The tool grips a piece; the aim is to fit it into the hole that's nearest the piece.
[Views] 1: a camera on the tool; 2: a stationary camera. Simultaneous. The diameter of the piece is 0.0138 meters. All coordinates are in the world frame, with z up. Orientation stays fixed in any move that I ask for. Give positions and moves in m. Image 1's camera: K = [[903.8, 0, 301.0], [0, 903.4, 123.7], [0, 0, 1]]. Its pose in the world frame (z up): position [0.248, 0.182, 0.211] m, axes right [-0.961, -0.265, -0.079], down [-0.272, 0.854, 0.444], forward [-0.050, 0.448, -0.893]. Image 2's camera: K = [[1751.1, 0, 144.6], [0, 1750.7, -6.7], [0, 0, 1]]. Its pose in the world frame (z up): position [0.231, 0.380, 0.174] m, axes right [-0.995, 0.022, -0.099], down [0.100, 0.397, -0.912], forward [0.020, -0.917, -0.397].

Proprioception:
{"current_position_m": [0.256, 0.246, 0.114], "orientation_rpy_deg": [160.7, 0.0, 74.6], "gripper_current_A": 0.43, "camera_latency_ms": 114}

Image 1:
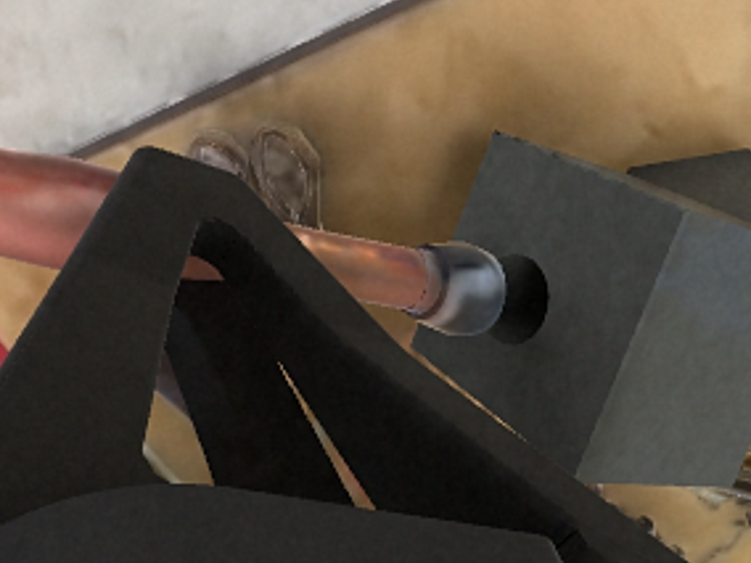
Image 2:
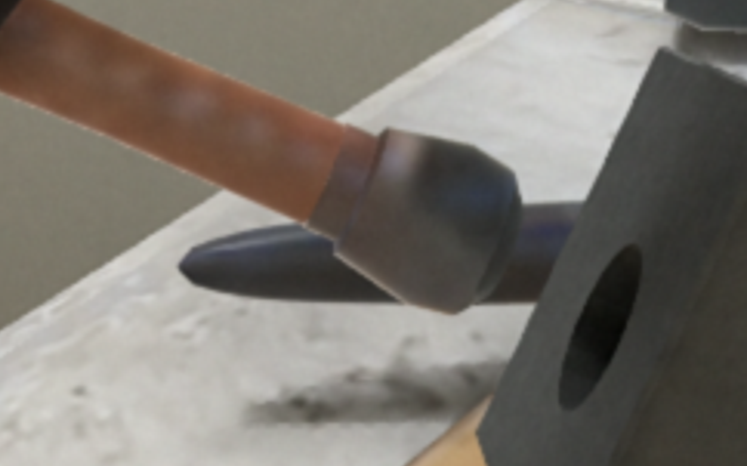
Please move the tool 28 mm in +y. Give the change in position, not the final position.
[0.000, 0.028, 0.000]
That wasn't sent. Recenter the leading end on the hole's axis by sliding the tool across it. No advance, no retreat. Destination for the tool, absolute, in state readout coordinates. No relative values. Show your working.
Now at [0.256, 0.246, 0.114]
Move by [0.001, 0.001, -0.002]
x: 0.256 + 0.001 = 0.257
y: 0.246 + 0.001 = 0.247
z: 0.114 - 0.002 = 0.112
So: [0.257, 0.247, 0.112]
